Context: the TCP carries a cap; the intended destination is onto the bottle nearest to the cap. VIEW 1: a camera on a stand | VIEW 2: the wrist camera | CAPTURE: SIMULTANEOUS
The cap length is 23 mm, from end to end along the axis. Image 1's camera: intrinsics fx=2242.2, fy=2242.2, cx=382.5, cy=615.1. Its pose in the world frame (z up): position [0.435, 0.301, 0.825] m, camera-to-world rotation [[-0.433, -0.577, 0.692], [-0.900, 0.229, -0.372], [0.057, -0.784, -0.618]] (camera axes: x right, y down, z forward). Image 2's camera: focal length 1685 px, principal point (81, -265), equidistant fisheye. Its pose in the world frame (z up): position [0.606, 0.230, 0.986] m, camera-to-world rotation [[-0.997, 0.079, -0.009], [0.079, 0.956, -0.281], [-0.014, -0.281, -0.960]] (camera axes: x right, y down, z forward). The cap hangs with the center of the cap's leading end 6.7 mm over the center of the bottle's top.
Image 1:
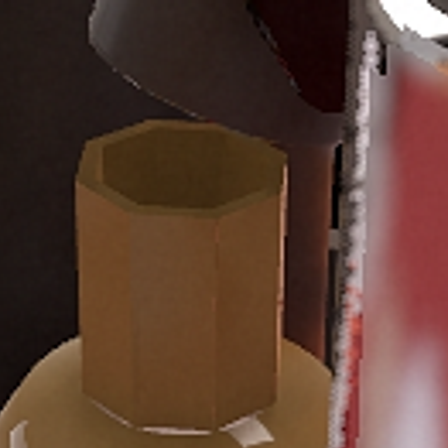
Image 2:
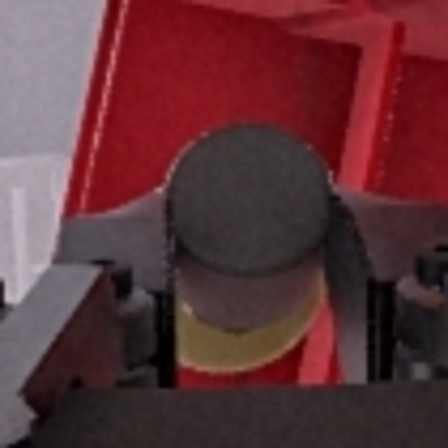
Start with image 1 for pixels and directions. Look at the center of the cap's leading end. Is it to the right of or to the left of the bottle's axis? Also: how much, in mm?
Right, 2.8 mm
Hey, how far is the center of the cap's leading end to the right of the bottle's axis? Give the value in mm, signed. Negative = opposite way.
2.8
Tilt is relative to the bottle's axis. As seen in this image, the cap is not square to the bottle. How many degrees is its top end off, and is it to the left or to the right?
19.9 degrees, to the right
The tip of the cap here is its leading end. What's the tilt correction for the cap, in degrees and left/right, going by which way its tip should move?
19.9° right
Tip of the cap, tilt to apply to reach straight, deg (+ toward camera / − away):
-9.4°
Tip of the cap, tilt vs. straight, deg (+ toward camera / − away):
9.4°
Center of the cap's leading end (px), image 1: (217, 89)
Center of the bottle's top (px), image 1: (181, 166)
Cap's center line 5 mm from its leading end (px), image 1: (240, 29)
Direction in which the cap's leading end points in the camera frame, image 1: [-0.38, 0.82, 0.43]
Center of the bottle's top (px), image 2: (236, 276)
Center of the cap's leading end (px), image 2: (244, 258)
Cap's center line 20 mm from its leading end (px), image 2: (249, 205)
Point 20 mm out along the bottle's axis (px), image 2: (248, 282)
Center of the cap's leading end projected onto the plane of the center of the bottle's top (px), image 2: (240, 257)
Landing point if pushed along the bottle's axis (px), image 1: (216, 166)
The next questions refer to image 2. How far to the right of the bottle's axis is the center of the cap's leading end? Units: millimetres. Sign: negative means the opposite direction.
0.6
